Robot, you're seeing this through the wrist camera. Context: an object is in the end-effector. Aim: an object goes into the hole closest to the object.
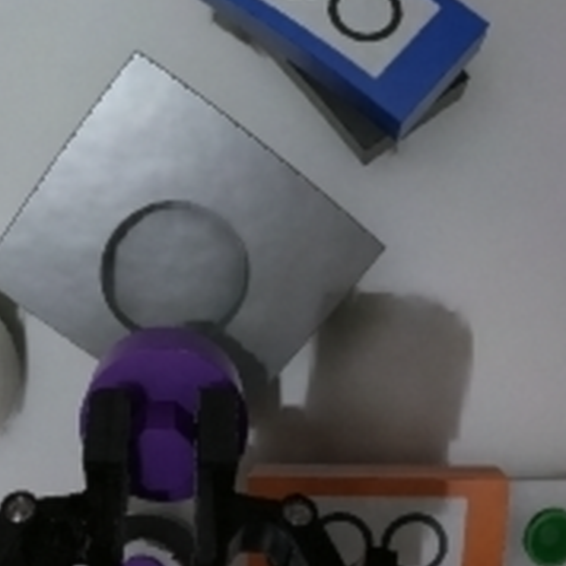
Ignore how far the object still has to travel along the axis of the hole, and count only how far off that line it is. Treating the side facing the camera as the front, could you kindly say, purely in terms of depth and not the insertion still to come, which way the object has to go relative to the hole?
Toward the front

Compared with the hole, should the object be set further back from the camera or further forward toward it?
Further forward

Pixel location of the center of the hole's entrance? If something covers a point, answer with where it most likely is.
(174, 274)

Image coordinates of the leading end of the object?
(165, 399)

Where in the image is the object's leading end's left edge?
(89, 393)

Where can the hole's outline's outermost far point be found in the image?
(168, 345)

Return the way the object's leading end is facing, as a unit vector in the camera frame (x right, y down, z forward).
[0.01, -0.38, 0.93]

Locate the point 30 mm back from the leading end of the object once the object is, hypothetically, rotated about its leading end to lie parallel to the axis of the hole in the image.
(161, 455)

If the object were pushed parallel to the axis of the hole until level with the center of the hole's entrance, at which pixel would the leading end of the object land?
(168, 364)

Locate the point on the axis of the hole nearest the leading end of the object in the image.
(172, 296)

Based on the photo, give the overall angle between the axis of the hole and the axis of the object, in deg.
1°
